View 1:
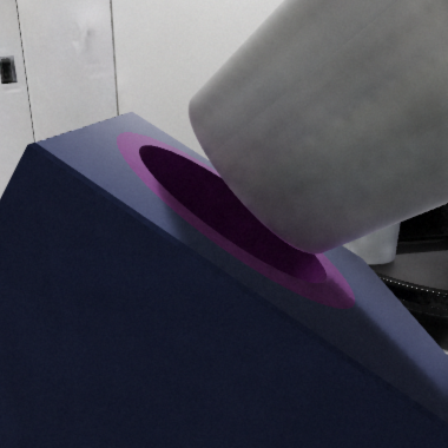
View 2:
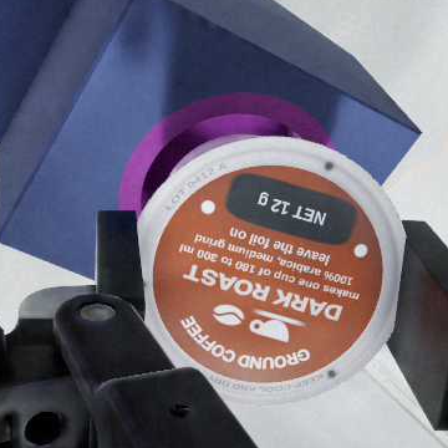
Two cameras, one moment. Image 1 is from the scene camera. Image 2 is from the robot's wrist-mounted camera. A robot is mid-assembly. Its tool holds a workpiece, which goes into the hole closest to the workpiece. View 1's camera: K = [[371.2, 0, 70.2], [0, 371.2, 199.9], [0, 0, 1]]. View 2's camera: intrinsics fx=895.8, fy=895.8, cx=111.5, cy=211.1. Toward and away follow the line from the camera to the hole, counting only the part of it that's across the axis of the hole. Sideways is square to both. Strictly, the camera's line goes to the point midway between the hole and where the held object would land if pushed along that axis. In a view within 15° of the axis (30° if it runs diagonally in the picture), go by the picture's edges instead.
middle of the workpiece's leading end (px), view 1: (253, 170)
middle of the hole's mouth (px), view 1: (228, 203)
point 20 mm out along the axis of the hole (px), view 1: (300, 118)
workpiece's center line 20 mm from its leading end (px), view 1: (361, 96)
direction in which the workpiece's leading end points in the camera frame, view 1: [-0.58, 0.55, 0.60]
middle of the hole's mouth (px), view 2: (230, 196)
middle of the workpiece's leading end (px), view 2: (239, 214)
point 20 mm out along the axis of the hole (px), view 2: (249, 242)
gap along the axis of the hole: 8.0 mm
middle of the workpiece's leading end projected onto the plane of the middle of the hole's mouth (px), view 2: (232, 196)
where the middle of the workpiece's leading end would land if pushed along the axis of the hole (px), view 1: (226, 202)
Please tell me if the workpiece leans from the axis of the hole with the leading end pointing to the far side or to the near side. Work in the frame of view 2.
far side
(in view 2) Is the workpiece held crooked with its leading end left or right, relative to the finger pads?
right
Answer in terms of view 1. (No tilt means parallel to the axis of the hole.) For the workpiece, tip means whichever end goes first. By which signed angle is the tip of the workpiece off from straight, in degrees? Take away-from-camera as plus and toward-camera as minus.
+8°
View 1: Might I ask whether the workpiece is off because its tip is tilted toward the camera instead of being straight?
No
